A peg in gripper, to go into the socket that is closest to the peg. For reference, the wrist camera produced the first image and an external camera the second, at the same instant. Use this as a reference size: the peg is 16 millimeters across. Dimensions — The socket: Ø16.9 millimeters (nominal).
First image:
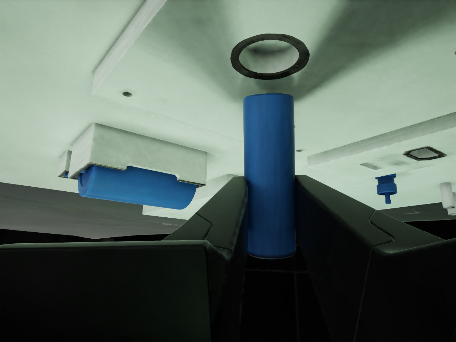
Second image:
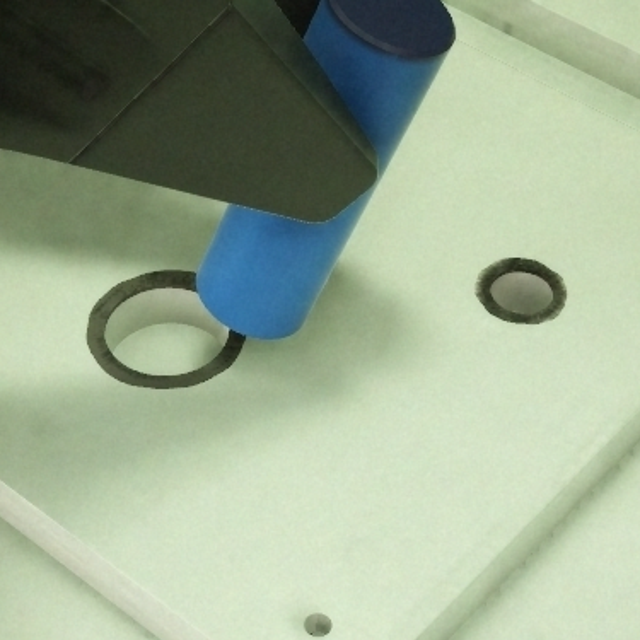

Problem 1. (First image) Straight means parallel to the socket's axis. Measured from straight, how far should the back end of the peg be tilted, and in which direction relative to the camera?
20°, toward the camera

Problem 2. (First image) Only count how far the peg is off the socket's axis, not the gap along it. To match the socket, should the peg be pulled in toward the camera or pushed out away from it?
Pulled in

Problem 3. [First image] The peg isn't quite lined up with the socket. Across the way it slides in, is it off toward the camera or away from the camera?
away
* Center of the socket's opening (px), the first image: (268, 59)
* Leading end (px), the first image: (268, 97)
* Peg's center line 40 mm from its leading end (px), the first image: (270, 223)
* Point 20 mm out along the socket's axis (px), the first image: (269, 123)
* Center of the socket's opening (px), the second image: (166, 329)
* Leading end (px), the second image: (250, 297)
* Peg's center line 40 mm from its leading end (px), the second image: (363, 69)
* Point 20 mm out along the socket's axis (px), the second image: (160, 222)
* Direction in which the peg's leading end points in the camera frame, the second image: [-0.31, 0.63, 0.71]
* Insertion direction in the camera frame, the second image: [0.02, 0.65, 0.76]
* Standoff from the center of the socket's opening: 5.8 mm
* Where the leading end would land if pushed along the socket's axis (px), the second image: (251, 326)
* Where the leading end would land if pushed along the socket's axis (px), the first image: (267, 80)
